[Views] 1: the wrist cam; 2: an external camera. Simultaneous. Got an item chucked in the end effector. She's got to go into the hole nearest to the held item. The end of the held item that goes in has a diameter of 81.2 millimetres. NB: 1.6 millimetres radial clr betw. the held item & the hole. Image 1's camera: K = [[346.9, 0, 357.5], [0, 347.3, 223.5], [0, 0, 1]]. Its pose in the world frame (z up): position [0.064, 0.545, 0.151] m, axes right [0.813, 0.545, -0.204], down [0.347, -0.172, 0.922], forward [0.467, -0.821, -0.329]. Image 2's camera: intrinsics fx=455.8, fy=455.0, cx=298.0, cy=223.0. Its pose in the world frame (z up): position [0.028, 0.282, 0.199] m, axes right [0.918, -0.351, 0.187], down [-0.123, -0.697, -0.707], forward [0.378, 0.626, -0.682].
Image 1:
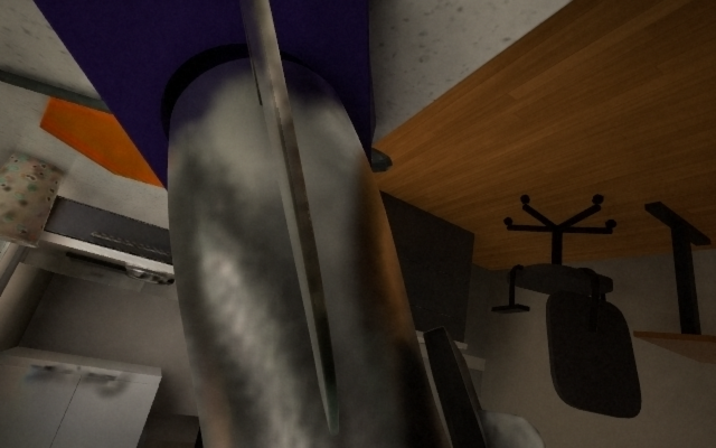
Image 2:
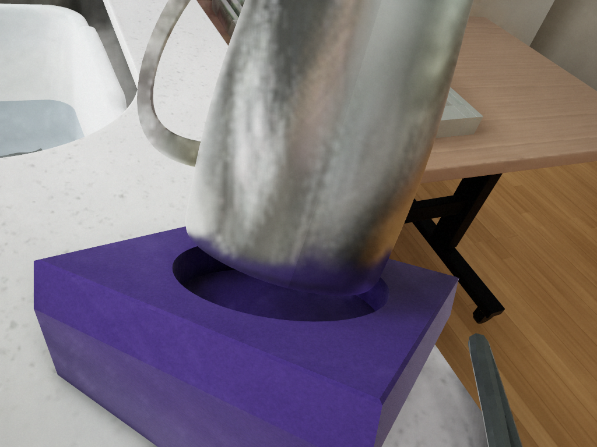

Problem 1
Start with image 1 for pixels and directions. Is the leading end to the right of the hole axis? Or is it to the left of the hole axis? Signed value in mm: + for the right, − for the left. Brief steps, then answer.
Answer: Leading end at (264, 130), hole at (256, 130)
Gap along the axis ≈ 6.5 mm
Pushed straight in, it lands at (263, 122)
Its miss has a component of 7.4 px to the right
Scale that way ≈ 2.09 px/mm
Offset = 7.4 / 2.09 = 3.5 mm
Final answer: 3.5

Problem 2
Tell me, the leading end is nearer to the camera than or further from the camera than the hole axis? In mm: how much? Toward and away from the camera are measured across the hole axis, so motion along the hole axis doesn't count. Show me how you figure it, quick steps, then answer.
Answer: Image 1: leading end at (264, 130), hole at (256, 130)
Image 2: leading end at (281, 251), hole at (282, 272)
Let g be the gap along the axis, d the offset away from image 1's camera, and s the offset to the right in image 1
s ≈ 3.5 mm
In image 1 it looks -0.2 mm out along the axis: 0.59 g + 0.81 d - 0.01 s = -0.2
In image 2 it looks 8.0 mm out along the axis: 0.94 g - 0.21 d + 0.26 s = 8.0
Solving: g = 6.4 mm, d = -4.9 mm
Final answer: nearer, 4.9 mm

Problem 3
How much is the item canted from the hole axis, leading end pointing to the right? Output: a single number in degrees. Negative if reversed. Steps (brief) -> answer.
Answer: Leading end at (264, 130)
50 mm back along its center line: (282, 216)
If it were straight, that would be at (269, 207)
The difference has a component of 12.4 px to the right
At about 2.55 px/mm, that's 12.4 / 2.55 = 4.9 mm
Its tail end leans asin(4.9 / 50) = 6° that way, so its leading end points to the left
Final answer: -6

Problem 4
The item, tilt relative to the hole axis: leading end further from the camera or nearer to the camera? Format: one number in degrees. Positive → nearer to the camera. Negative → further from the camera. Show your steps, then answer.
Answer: If it were straight, the item would be seen about 36° from end-on
It's seen about 44° from end-on
Its tail end leans 44 - 36 = 8° further from the camera, so its leading end points nearer to the camera
Final answer: 8

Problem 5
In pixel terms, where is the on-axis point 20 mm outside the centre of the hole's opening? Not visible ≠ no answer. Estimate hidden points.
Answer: (258, 156)

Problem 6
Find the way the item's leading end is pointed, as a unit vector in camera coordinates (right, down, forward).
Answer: [-0.28, -0.84, 0.47]

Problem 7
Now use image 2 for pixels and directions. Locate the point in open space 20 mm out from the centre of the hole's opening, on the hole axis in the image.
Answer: (289, 223)

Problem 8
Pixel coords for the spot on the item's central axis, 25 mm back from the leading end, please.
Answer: (299, 193)

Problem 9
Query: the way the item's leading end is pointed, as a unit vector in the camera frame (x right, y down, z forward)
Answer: [-0.30, 0.93, 0.24]

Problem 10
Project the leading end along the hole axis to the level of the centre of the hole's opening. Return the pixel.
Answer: (279, 266)
